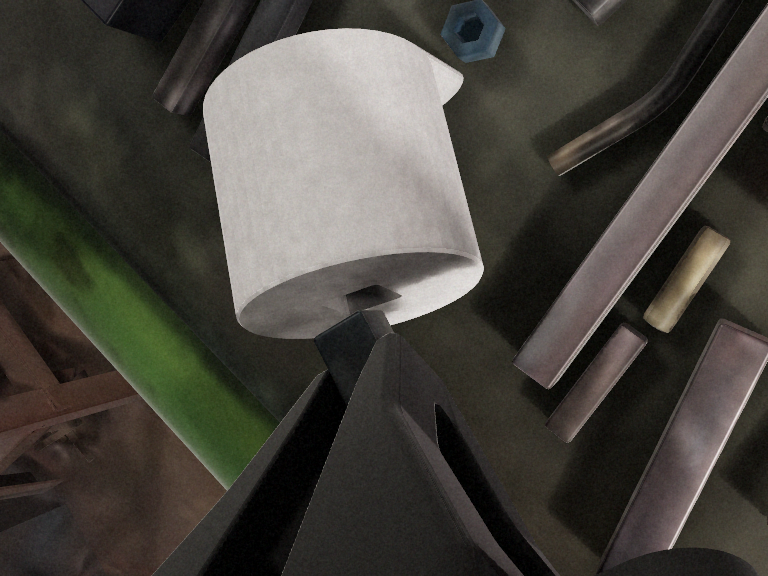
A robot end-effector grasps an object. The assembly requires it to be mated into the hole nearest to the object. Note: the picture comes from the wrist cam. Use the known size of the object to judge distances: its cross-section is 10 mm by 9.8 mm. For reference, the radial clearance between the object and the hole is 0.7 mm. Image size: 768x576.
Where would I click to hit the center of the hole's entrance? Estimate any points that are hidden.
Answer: (362, 300)
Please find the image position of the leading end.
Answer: (347, 322)
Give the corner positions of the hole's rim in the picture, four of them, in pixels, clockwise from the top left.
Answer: (318, 304), (376, 283), (404, 296), (349, 314)
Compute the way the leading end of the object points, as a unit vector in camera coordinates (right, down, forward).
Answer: [-0.46, -0.87, 0.19]
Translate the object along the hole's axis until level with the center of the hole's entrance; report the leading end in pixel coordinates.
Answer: (340, 290)
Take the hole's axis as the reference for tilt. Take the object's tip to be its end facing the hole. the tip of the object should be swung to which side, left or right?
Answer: right
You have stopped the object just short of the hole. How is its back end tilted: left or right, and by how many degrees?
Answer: Right, 16°
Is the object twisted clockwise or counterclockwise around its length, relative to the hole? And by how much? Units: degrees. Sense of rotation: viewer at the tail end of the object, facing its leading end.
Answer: clockwise, 1°
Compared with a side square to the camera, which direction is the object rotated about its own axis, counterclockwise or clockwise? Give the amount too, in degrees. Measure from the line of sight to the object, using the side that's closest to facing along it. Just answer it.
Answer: counterclockwise, 21°
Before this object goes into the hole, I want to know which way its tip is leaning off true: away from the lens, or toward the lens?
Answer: Toward the lens
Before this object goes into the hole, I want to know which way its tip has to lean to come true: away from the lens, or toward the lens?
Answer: Away from the lens
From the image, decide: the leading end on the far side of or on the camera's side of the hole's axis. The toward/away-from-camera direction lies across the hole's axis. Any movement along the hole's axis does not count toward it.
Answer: camera's side
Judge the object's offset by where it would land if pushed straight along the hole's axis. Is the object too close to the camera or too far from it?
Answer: Too close
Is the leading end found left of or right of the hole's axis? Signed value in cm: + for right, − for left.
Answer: -0.32
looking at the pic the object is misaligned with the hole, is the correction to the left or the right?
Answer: to the right
